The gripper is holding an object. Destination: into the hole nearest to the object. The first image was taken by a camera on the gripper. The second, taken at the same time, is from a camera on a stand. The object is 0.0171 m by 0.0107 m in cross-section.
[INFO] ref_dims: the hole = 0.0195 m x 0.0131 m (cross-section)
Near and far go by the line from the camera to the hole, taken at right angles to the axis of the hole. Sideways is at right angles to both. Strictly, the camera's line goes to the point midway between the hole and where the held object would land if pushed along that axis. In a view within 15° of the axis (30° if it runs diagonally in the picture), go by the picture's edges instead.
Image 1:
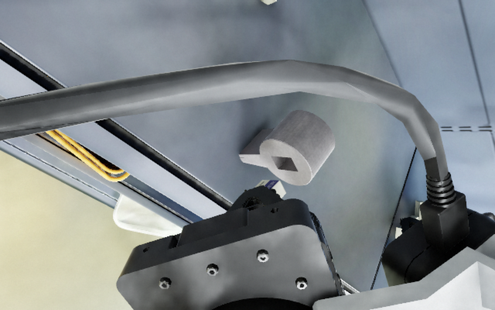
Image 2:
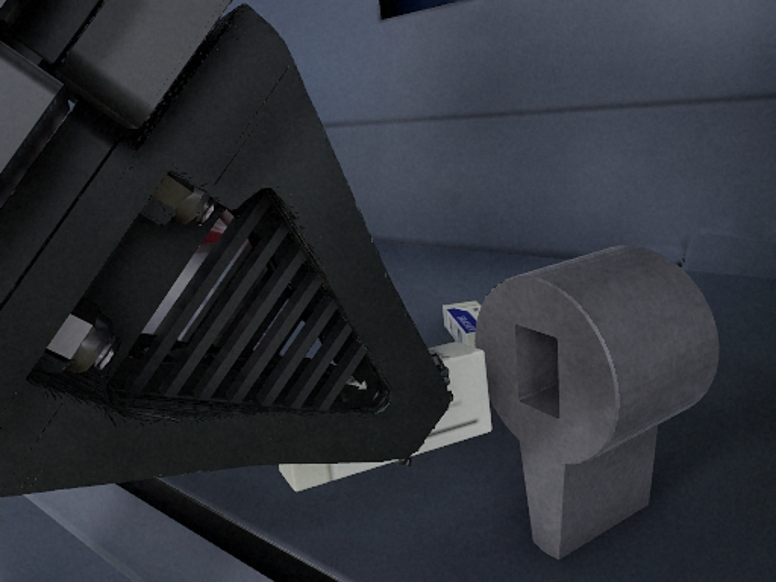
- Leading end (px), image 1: (274, 186)
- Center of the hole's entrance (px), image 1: (284, 163)
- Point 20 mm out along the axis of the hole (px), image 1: (268, 183)
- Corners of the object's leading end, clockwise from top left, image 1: (262, 179), (279, 179), (286, 193), (268, 191)
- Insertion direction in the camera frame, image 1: [0.60, -0.65, 0.47]
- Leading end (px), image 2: (475, 384)
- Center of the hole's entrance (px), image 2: (536, 371)
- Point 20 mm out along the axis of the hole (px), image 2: (468, 399)
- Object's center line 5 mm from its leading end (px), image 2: (454, 390)
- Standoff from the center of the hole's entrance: 19.8 mm
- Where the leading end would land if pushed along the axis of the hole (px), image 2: (543, 357)
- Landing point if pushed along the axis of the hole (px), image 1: (289, 166)
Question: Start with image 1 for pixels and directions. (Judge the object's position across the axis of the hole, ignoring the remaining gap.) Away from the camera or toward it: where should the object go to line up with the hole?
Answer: Away from it
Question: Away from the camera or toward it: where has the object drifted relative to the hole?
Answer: Toward it
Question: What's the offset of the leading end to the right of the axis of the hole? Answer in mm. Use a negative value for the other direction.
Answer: 4.3
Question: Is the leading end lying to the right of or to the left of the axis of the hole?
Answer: Right
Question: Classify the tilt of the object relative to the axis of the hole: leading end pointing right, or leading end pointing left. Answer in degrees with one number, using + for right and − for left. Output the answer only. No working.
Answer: 5
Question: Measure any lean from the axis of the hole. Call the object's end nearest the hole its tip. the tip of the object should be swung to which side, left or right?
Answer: left
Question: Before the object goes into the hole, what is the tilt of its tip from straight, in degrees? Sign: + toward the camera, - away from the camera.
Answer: -6°
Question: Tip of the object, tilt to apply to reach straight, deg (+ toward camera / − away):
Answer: 6°
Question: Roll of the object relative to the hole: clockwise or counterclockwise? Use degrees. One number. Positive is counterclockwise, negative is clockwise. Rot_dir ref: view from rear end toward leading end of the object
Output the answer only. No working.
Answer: 6
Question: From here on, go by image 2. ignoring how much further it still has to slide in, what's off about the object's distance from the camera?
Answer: it's too close
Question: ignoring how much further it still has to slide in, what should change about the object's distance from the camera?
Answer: make it farther
